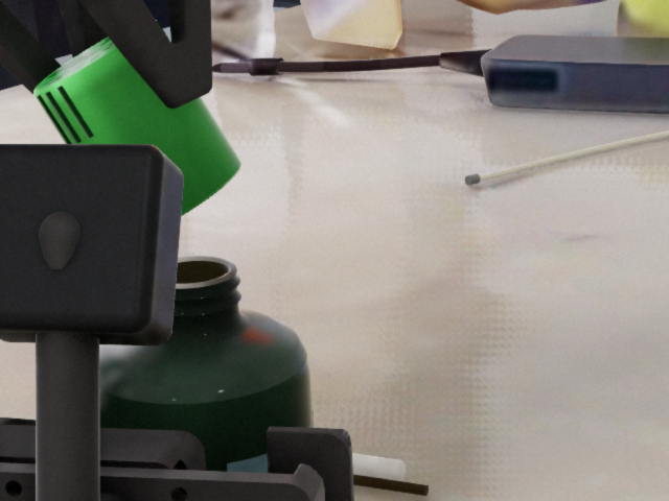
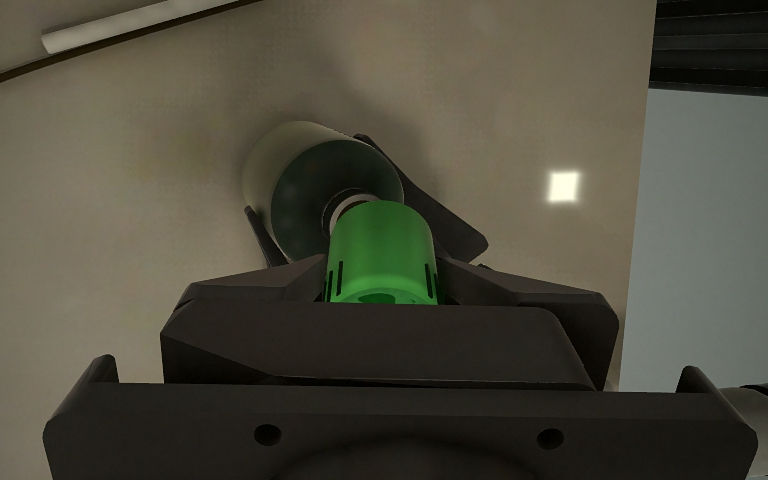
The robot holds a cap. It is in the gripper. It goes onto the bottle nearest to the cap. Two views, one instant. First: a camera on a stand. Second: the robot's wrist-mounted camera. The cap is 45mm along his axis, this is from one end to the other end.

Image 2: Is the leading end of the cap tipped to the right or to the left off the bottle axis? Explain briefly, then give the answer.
Leading end at (381, 243)
30 mm back along its center line: (382, 298)
If it were straight, that would be at (417, 271)
The difference has a component of 31.1 px to the left
At about 2.94 px/mm, that's 31.1 / 2.94 = 10.6 mm
Its back end leans asin(10.6 / 30) = 21° that way, so its leading end points to the right
Answer: Right
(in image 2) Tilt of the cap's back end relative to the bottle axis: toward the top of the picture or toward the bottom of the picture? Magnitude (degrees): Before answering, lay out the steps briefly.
Leading end at (381, 243)
30 mm back along its center line: (382, 298)
If it were straight, that would be at (417, 271)
The difference has a component of 25.9 px toward the bottom of the picture
At about 2.95 px/mm, that's 25.9 / 2.95 = 8.8 mm
Its back end leans asin(8.8 / 30) = 17° that way, so its leading end points toward the top of the picture
Answer: Down, 17°
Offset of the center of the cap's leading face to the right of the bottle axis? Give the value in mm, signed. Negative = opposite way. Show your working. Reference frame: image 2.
Leading end at (381, 243), bottle at (361, 226)
Gap along the axis ≈ 20.1 mm
Pushed straight on, it lands at (362, 228)
Its miss has a component of 0.4 px to the right
Scale that way ≈ 2.43 px/mm
Offset = 0.4 / 2.43 = 0.2 mm
Answer: 0.2
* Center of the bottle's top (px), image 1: (190, 269)
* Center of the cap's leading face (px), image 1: (183, 199)
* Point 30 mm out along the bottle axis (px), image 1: (181, 162)
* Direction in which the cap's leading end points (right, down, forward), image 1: [0.50, 0.82, 0.26]
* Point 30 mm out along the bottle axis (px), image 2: (391, 249)
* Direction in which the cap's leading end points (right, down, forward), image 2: [-0.01, -0.57, 0.82]
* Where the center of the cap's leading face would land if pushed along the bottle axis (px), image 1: (188, 270)
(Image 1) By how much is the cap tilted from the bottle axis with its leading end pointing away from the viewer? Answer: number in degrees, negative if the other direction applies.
-3
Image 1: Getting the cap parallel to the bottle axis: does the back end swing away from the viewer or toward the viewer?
Toward
